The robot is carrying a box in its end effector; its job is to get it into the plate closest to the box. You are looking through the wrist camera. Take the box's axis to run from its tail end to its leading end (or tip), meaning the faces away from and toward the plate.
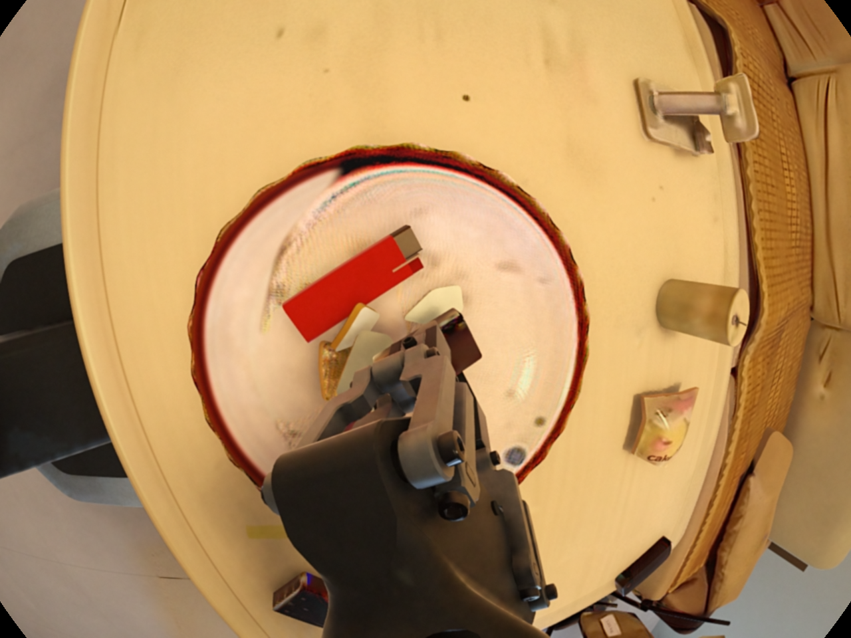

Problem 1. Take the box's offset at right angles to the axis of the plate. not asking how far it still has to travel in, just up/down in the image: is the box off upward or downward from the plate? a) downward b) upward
b

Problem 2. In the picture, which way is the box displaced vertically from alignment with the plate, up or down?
Up

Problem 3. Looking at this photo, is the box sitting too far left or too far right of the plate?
It's sitting too far right.

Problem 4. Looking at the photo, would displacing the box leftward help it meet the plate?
Yes

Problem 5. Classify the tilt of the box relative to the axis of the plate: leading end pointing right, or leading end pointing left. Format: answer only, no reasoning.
right
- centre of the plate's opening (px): x=414, y=368
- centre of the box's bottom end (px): x=427, y=354
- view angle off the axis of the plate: 23°
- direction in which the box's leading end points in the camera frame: [-0.16, -0.23, 0.96]
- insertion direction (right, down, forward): [-0.26, -0.18, 0.95]
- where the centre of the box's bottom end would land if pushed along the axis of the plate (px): x=425, y=352
